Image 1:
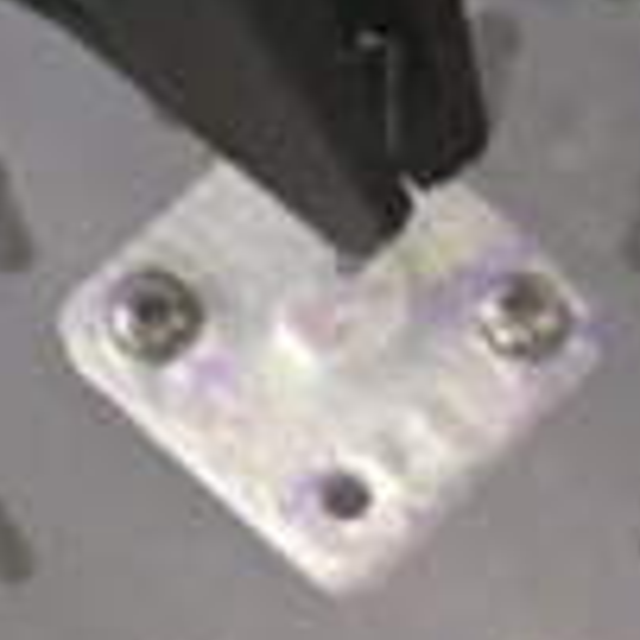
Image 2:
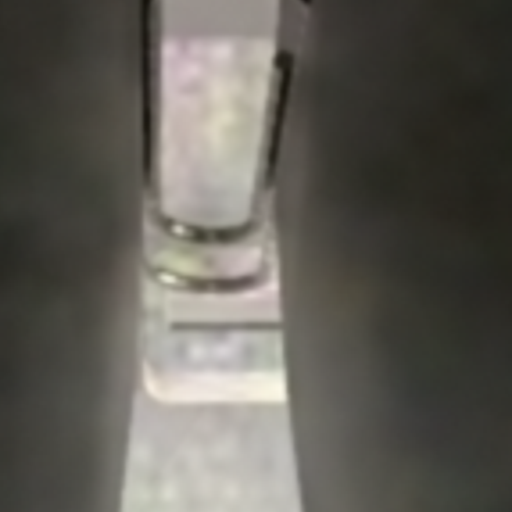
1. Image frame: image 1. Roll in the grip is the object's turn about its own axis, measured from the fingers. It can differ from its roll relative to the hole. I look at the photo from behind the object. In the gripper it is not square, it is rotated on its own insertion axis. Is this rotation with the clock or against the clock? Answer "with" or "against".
with
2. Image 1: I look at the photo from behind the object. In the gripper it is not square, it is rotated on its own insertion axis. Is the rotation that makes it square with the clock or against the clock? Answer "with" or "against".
against
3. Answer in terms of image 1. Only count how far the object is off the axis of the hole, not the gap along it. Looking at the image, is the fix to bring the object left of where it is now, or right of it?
The fix is to bring it left.
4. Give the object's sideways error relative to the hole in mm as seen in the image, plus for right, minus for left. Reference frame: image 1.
+3 mm
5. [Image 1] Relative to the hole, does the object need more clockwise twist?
No.
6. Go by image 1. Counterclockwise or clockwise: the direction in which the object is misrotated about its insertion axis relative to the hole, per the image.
clockwise
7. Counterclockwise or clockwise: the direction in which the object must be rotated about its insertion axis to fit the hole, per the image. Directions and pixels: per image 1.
counterclockwise
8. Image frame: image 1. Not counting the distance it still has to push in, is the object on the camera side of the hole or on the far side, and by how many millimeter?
On the far side, 2 mm.
